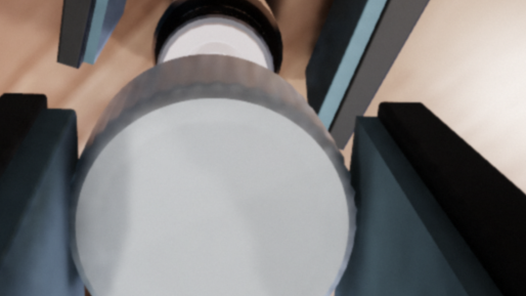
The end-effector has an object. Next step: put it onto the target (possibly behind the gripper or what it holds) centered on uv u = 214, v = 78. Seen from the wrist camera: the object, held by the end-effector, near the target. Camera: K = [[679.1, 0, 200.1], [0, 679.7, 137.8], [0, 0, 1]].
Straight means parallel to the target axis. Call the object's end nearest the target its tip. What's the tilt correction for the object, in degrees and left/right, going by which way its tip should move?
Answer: 3° right
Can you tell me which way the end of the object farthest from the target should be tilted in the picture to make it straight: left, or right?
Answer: Left
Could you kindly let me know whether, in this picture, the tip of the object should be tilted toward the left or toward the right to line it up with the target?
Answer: The tip should be tilted toward the right.
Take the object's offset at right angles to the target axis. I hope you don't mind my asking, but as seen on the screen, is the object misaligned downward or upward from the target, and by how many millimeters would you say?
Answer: Downward, 3.6 mm
